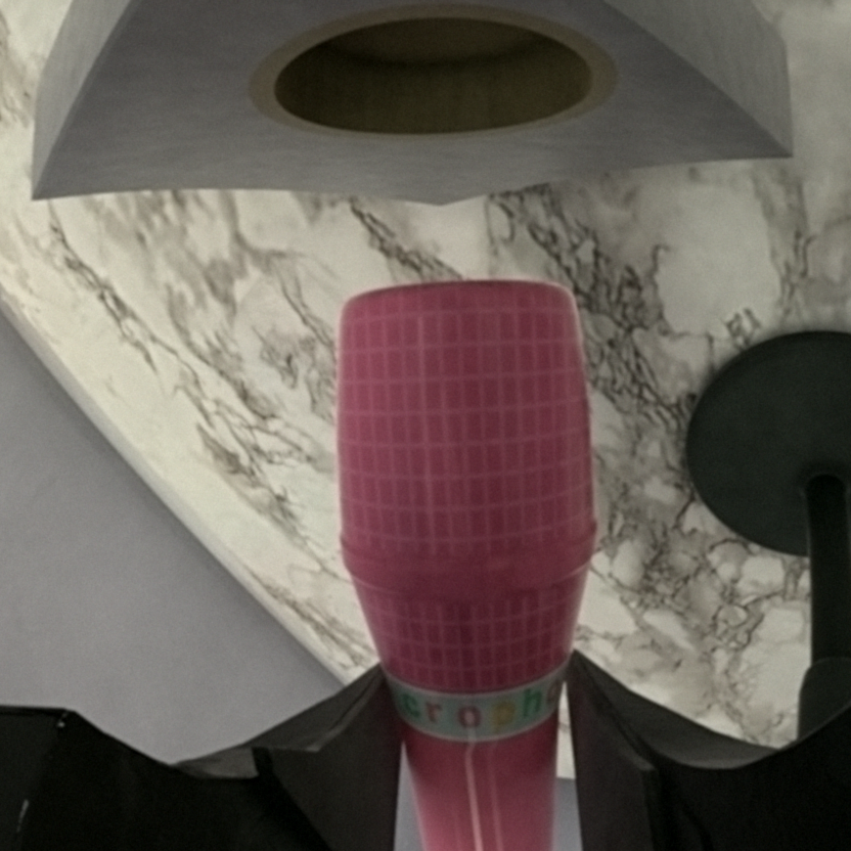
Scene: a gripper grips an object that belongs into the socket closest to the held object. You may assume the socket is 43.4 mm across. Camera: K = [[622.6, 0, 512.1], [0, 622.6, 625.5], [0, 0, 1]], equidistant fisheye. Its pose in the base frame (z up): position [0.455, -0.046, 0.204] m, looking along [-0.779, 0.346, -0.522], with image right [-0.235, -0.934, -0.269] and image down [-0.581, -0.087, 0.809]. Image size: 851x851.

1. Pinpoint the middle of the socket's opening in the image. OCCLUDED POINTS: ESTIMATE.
(433, 87)
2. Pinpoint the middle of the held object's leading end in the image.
(456, 286)
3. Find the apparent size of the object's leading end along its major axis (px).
226 px
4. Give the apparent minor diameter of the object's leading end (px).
15 px
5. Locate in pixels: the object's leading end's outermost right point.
(568, 284)
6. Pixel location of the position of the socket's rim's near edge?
(430, 17)
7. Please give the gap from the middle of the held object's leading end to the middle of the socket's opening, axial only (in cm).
2.9 cm
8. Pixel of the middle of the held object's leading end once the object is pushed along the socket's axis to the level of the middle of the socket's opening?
(454, 133)
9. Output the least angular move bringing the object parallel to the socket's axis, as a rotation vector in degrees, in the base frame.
[0, 2, 0]
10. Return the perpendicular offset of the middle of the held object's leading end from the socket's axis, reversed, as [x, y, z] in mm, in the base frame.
[10.0, -6.7, 18.3]
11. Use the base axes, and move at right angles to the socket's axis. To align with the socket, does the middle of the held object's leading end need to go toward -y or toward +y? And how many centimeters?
-y, 0.7 cm
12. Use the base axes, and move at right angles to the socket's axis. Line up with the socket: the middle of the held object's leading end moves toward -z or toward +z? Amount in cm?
+z, 1.8 cm
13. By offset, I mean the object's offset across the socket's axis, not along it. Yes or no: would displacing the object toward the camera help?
Yes
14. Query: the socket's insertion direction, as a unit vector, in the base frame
[0.87, -0.06, -0.49]
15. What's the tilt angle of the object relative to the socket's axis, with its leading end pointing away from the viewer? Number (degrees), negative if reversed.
-1
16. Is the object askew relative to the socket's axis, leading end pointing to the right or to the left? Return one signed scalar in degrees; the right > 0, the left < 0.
-1
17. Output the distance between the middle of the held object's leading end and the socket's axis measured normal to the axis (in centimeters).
2.2 cm
